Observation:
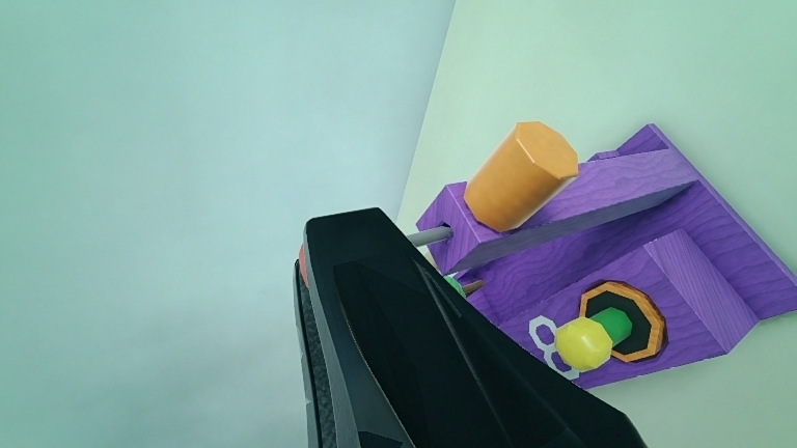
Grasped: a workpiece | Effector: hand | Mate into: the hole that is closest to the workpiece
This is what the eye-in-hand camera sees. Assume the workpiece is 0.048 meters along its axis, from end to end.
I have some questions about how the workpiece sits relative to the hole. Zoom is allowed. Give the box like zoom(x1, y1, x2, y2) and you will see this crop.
zoom(390, 180, 500, 290)
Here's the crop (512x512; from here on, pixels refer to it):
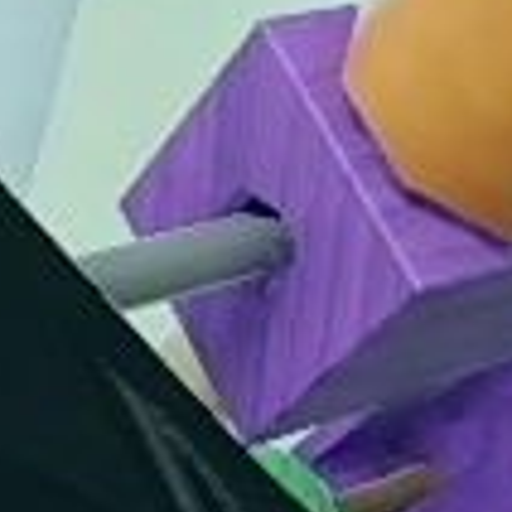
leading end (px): (284, 235)
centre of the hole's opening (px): (250, 243)
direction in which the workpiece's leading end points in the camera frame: [0.83, -0.19, 0.53]
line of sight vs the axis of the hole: 51°
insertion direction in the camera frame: [0.83, -0.18, 0.53]

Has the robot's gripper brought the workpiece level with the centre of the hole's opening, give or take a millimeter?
yes
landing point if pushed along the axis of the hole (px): (289, 234)

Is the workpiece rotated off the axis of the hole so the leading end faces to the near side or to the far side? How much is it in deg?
0°

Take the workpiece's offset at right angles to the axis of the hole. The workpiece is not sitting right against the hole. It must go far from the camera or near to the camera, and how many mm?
Far from the camera, by 4.4 mm.
